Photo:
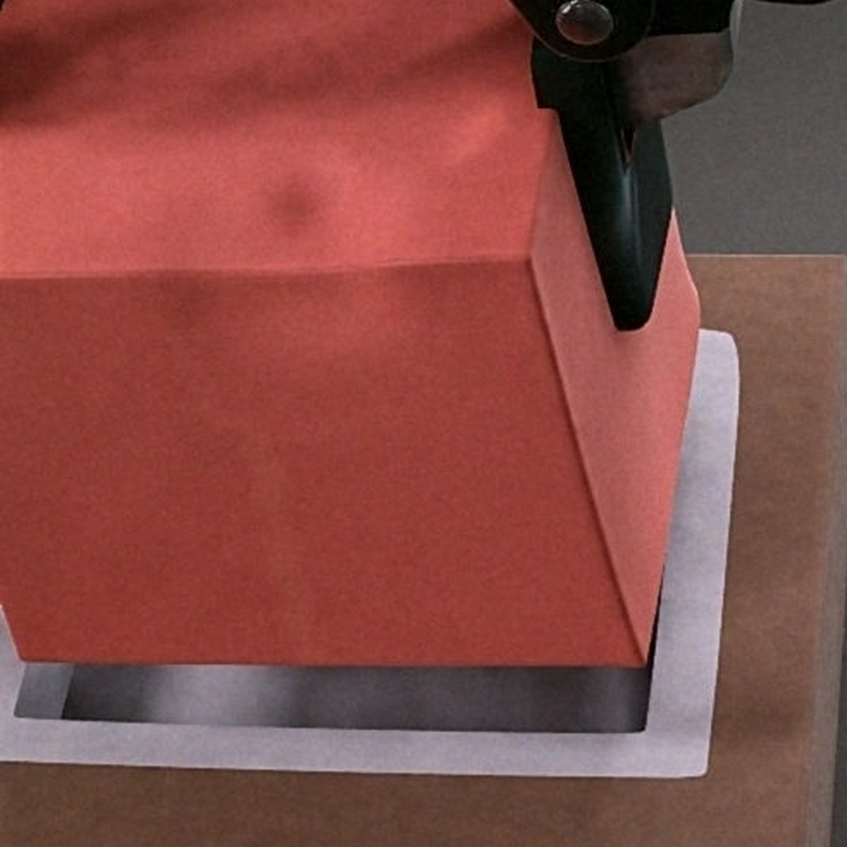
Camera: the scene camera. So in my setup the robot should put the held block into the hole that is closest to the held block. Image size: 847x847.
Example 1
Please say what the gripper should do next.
Tilt the held block's upper end 4° right, pivoting on its leading end. Twist it 3° counterclockwise, as seen from its upper end. Move the held block 2.3 mm left and 4.2 mm away from the camera. Then slide it straight in.
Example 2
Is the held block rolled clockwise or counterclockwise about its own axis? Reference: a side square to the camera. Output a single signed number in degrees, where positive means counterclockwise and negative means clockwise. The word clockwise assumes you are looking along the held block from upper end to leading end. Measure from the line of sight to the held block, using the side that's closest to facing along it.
-18
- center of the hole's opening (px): [364, 531]
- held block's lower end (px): [379, 471]
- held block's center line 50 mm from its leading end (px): [295, 96]
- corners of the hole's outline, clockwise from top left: [116, 351], [689, 357], [645, 735], [9, 722]
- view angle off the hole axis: 50°
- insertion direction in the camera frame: [0.05, 0.78, 0.62]
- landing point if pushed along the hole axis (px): [388, 554]
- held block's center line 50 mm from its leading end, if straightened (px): [333, 84]
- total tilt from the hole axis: 5°
